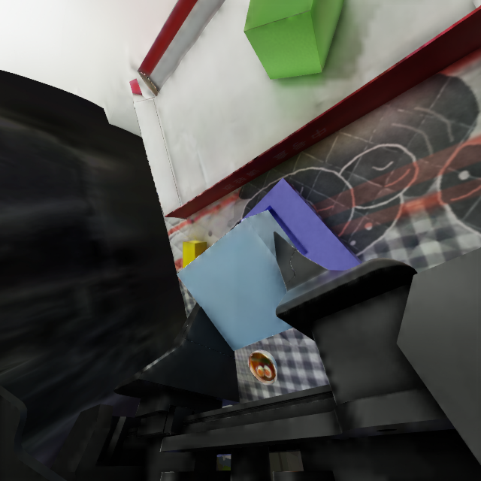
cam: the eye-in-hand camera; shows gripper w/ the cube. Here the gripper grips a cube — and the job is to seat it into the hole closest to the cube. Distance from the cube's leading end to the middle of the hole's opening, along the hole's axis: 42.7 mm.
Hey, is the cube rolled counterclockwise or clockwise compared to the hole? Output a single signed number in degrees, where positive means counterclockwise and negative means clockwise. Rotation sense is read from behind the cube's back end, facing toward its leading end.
-5

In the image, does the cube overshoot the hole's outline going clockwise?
Yes.

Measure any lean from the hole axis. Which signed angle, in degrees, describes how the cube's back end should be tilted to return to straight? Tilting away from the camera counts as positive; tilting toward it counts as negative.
+10°

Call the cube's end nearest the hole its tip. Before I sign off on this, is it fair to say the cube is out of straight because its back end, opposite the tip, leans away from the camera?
No

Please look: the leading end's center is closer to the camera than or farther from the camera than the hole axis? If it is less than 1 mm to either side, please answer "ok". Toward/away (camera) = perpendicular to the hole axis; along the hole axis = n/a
closer

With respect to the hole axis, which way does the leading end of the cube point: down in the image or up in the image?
up

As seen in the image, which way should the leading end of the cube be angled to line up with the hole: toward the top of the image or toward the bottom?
bottom

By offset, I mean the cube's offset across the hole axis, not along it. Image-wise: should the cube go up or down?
Up
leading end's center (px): (261, 257)
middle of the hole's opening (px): (266, 245)
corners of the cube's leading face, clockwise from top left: (218, 248), (267, 209), (312, 269), (256, 299)
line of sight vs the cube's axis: 23°
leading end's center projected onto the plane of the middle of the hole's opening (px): (278, 251)
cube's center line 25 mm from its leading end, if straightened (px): (247, 263)
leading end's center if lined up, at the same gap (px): (247, 249)
